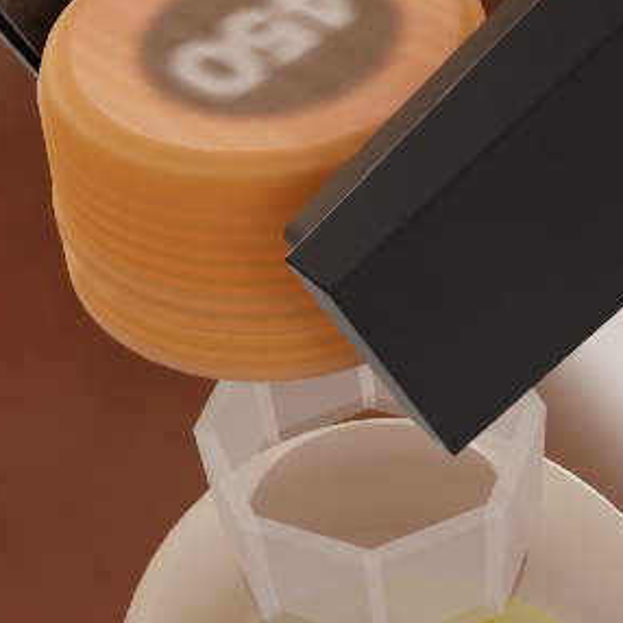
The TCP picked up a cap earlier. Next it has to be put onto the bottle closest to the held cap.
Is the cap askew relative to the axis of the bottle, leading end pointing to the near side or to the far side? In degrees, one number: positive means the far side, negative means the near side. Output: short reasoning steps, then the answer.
Leading end at (268, 231)
10 mm back along its center line: (262, 131)
If it were straight, that would be at (251, 136)
The difference has a component of 4.0 px to the far side
At about 9.26 px/mm, that's 4.0 / 9.26 = 0.4 mm
Its back end leans asin(0.4 / 10) = 2° that way, so its leading end points to the near side
=> -2
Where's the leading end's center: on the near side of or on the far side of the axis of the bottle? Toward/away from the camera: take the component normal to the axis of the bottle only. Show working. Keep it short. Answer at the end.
Leading end at (268, 231), bottle at (363, 417)
Gap along the axis ≈ 10.4 mm
Pushed straight on, it lands at (284, 317)
Its miss has a component of 110.8 px to the far side
Scale that way ≈ 9.68 px/mm
Offset = 110.8 / 9.68 = 11.4 mm
=> far side
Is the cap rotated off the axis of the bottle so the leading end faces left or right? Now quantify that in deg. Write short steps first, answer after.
Leading end at (268, 231)
10 mm back along its center line: (262, 131)
If it were straight, that would be at (251, 136)
The difference has a component of 12.1 px right
At about 14.03 px/mm, that's 12.1 / 14.03 = 0.9 mm
Its back end leans asin(0.9 / 10) = 5° that way, so its leading end points left
=> 5° left
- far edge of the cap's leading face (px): (251, 105)
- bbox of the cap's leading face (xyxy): [68, 103, 482, 386]
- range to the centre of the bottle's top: 10.7 cm
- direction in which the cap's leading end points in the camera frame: [0.17, 0.65, 0.74]
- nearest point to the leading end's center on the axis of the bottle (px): (352, 332)
